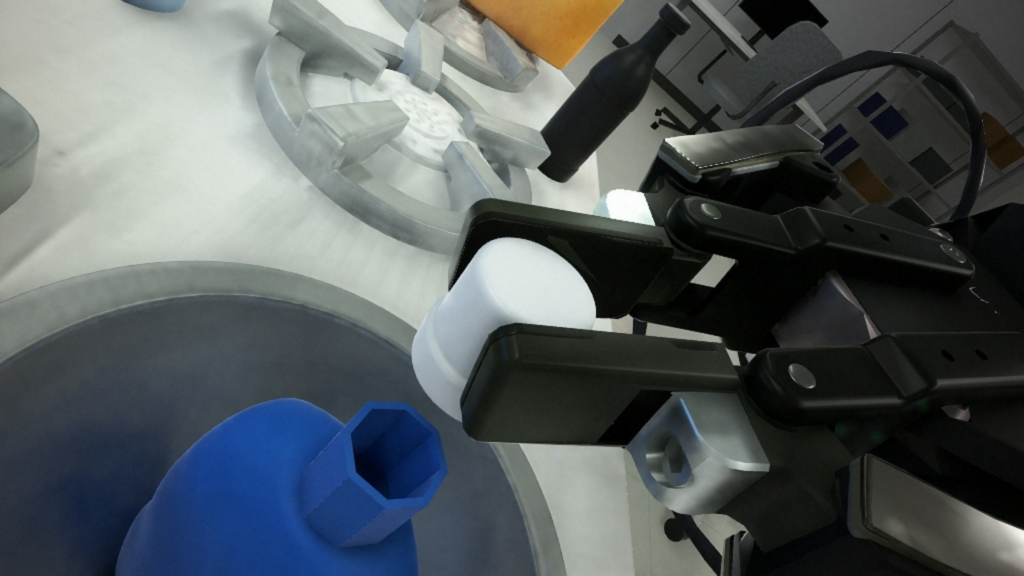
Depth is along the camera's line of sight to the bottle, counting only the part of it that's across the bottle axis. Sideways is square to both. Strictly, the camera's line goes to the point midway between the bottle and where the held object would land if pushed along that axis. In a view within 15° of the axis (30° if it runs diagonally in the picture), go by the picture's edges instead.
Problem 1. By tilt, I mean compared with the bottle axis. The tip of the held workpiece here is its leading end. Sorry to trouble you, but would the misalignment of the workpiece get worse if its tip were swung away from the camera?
Yes

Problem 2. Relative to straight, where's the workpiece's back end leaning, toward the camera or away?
It's leaning toward the camera.

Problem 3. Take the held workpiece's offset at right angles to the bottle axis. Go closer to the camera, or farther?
Closer.

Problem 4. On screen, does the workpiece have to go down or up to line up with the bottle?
Down

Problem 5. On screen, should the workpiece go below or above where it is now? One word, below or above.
below

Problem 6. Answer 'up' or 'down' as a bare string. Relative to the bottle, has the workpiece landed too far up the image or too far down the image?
up

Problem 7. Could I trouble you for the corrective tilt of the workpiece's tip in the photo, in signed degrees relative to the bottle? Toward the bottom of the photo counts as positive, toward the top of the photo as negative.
-9°

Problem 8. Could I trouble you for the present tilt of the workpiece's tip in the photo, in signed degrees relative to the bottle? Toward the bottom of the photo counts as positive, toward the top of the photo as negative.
+9°
